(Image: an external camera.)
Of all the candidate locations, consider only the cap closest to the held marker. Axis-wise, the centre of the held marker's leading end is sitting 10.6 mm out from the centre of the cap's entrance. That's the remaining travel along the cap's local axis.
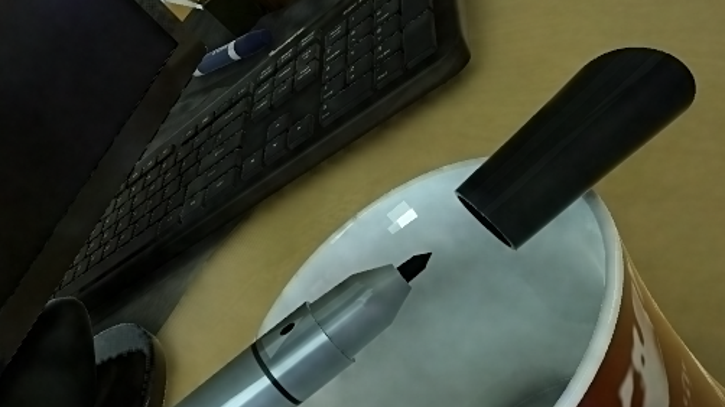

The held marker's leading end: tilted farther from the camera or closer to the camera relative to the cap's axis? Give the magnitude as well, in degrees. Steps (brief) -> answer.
If it were straight, the held marker would be seen about 90° from end-on
It's seen about 88° from end-on
Its rear end leans 90 - 88 = 2° closer to the camera, so its leading end points farther from the camera
Final answer: Farther, 2°
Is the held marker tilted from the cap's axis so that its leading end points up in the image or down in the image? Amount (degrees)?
Down, 5°
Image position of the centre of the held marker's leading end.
[432, 251]
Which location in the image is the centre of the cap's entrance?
[484, 221]
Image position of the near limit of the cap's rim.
[487, 218]
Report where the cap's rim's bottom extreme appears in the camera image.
[512, 247]
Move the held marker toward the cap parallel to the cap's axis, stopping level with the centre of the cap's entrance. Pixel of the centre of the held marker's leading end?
[476, 210]
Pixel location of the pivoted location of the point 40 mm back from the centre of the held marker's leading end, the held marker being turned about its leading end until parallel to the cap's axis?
[280, 394]
